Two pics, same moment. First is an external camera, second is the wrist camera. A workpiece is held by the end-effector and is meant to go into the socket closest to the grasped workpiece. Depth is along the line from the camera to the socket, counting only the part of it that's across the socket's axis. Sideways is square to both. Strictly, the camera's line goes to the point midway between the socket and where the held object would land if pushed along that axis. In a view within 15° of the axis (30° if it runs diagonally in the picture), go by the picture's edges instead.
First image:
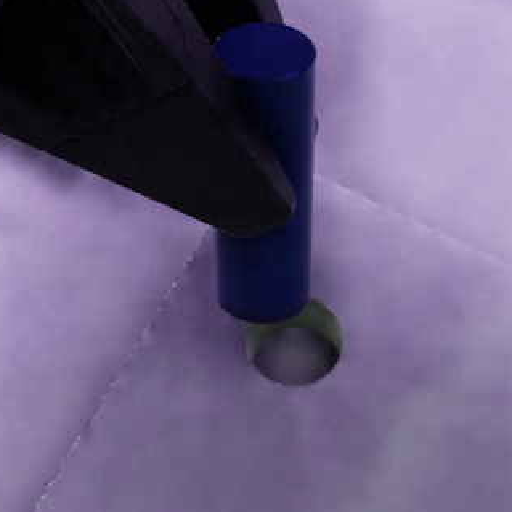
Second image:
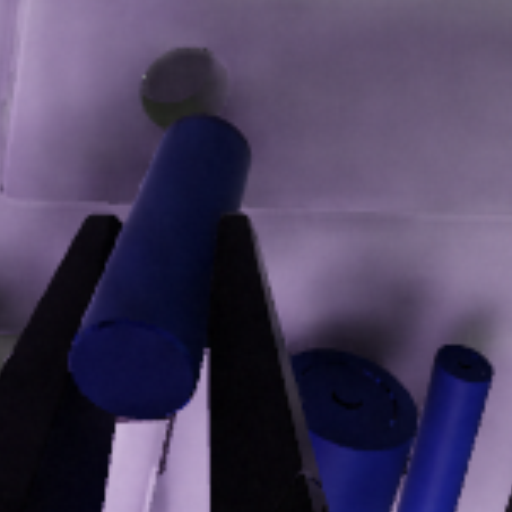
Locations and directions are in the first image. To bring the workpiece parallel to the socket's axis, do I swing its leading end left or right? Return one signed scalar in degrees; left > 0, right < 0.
-3

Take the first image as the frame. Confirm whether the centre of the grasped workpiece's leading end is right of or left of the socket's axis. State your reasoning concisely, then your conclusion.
Leading end at [263, 293], socket at [294, 340]
Gap along the axis ≈ 16.1 mm
Pushed straight in, it lands at [266, 331]
Its miss has a component of 27.0 px left
Scale that way ≈ 5.72 px/mm
Offset = 27.0 / 5.72 = 4.7 mm
So: Left

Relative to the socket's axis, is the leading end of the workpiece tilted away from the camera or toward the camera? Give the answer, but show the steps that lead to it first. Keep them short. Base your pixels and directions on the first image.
If it were straight, the workpiece would be seen about 24° from end-on
It's seen about 49° from end-on
Its rear end leans 49 - 24 = 25° away from the camera, so its leading end points toward the camera
So: Toward
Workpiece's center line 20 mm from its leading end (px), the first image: [263, 200]
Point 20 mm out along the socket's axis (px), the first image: [291, 293]
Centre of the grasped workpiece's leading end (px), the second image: [205, 153]
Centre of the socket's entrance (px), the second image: [186, 90]
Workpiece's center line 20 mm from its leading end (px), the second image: [181, 225]
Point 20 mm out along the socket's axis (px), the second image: [212, 135]
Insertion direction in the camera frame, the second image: [-0.30, -0.32, 0.90]
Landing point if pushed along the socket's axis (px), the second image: [185, 115]
